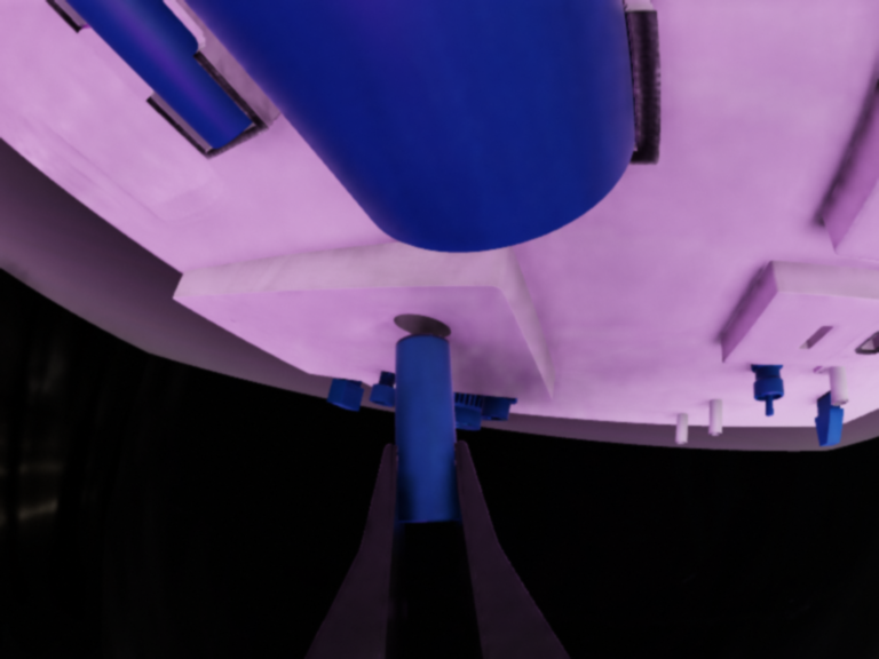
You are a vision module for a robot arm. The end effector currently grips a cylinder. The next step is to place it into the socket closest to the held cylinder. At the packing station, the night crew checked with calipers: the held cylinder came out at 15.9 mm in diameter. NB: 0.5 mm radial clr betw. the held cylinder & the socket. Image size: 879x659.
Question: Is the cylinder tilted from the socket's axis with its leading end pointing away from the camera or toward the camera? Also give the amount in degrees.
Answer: 9° away

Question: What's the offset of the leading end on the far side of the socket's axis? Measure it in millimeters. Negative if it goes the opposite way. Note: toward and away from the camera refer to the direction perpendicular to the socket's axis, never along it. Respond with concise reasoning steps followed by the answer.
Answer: Leading end at (422, 345), socket at (422, 327)
Gap along the axis ≈ 5.7 mm
Pushed straight in, it lands at (426, 327)
Its miss has a component of 0.9 px toward the camera
Scale that way ≈ 1.19 px/mm
Offset = 0.9 / 1.19 = 0.8 mm
So: -0.8

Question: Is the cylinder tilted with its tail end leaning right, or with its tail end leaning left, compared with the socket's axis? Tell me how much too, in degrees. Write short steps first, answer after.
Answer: Leading end at (422, 345)
30 mm back along its center line: (426, 447)
If it were straight, that would be at (399, 447)
The difference has a component of 25.3 px right
At about 3.76 px/mm, that's 25.3 / 3.76 = 6.7 mm
Its tail end leans asin(6.7 / 30) = 13° that way, so its leading end points left
So: 13° right
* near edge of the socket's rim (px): (424, 316)
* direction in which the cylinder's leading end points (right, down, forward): [-0.05, -0.88, 0.48]
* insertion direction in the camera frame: [0.20, -0.91, 0.35]
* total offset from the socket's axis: 1.6 mm
